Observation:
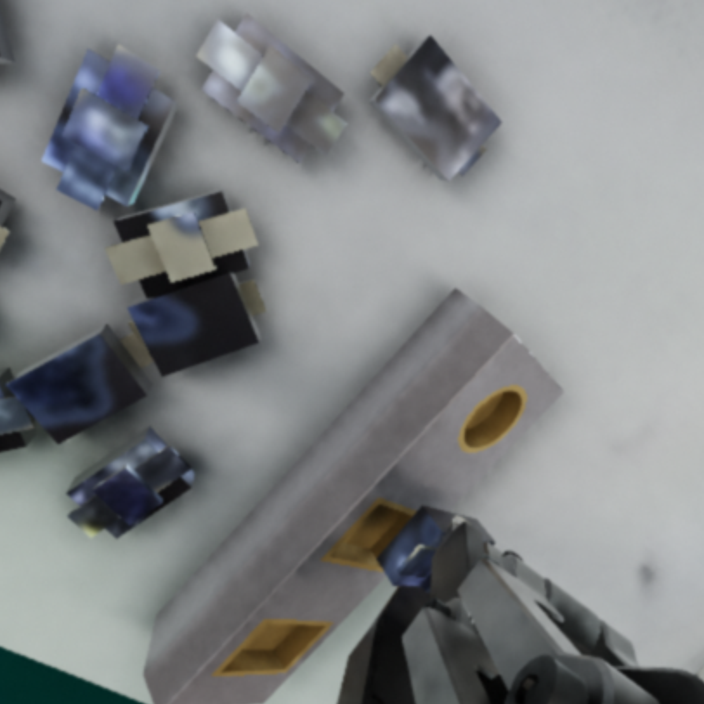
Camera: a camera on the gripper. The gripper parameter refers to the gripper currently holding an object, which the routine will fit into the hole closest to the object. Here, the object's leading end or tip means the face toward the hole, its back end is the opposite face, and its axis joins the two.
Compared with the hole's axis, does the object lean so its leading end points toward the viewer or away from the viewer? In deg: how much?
away, 3°
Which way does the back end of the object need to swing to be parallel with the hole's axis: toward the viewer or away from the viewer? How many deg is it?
away, 3°
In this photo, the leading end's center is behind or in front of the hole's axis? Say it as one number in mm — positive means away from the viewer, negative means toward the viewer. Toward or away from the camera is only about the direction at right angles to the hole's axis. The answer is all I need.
-5.5
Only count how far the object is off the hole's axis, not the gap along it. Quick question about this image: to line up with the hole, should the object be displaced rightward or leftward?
It should be displaced leftward.
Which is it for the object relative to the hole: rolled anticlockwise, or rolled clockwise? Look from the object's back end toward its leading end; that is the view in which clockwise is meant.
anticlockwise
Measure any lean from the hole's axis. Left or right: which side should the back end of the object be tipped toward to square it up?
Right
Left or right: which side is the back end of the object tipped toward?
Left
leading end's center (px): [428, 538]
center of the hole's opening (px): [381, 537]
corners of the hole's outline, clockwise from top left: [379, 504], [427, 520], [382, 567], [329, 556]
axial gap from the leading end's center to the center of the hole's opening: 11.6 mm
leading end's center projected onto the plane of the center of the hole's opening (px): [405, 507]
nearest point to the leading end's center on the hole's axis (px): [403, 568]
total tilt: 4°
